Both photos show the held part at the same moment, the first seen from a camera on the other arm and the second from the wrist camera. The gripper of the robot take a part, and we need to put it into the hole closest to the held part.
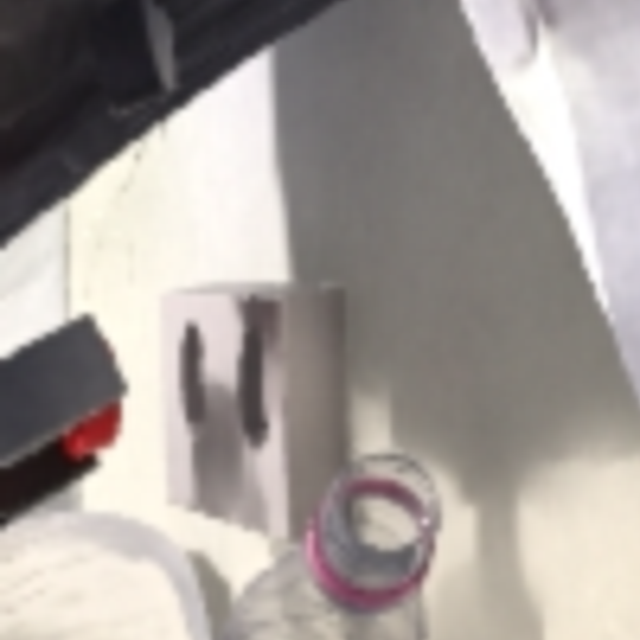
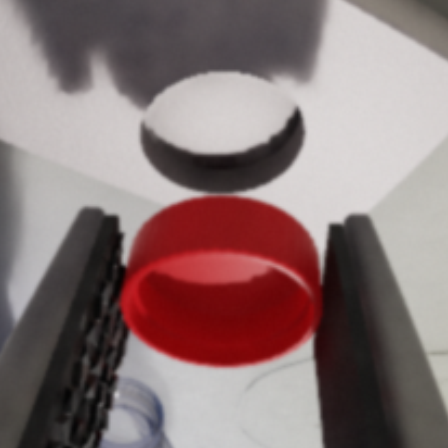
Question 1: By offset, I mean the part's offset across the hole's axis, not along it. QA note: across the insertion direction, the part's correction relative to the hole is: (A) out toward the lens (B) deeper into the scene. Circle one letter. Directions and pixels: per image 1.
A
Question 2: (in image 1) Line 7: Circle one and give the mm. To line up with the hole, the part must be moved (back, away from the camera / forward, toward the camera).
Forward, toward the camera, 1 mm
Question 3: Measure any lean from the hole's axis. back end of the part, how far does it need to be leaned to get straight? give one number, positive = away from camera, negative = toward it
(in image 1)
+5.1°
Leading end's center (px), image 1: (106, 390)
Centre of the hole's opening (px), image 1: (193, 379)
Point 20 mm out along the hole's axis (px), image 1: (128, 393)
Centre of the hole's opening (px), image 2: (222, 138)
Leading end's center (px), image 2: (224, 259)
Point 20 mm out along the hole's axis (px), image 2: (223, 220)
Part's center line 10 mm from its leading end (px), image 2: (221, 308)
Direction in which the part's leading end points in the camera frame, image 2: [0.13, -0.55, 0.83]
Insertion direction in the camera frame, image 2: [0.06, -0.62, 0.78]
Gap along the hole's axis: 26 mm
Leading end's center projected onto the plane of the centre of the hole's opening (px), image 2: (222, 146)
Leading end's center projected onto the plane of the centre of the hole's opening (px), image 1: (192, 373)
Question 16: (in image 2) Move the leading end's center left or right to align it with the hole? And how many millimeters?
0 mm
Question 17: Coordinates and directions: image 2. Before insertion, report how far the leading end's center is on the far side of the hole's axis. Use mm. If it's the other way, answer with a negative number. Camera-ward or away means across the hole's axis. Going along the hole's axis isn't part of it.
2
